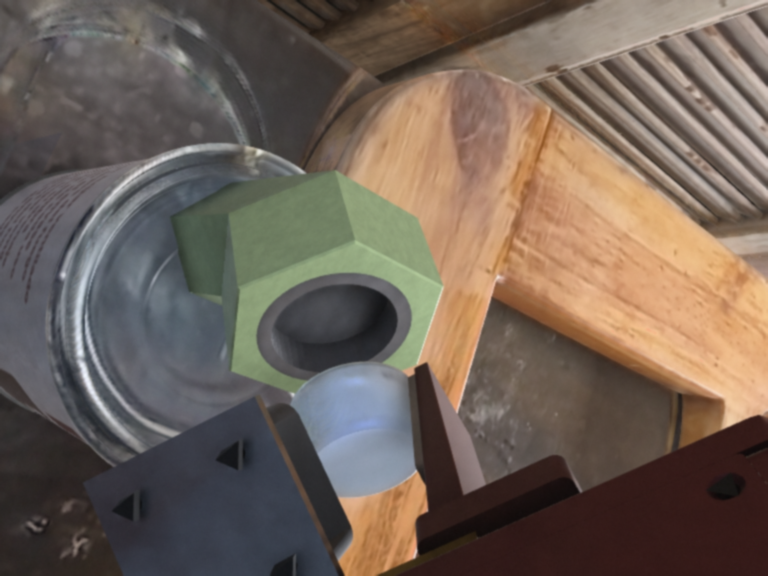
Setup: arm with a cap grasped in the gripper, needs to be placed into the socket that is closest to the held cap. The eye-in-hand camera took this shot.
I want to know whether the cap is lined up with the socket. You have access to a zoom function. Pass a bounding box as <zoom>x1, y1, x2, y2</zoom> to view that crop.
<zoom>220, 220, 510, 510</zoom>
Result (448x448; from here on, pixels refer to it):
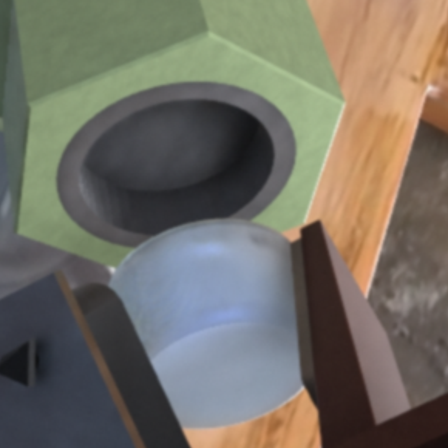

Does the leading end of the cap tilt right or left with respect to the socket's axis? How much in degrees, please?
0°

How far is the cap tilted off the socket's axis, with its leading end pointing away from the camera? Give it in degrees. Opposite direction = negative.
+1

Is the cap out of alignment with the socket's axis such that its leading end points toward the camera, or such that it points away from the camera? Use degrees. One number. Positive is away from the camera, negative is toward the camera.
+1

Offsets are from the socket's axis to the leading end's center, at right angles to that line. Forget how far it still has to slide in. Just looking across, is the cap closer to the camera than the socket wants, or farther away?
farther away

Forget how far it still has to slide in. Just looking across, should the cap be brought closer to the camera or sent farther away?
closer
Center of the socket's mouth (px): (178, 170)
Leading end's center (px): (204, 284)
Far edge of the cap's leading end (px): (217, 340)
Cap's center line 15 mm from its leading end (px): (223, 363)
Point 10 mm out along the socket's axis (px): (188, 216)
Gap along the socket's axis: 19.9 mm
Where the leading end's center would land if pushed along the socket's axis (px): (183, 191)
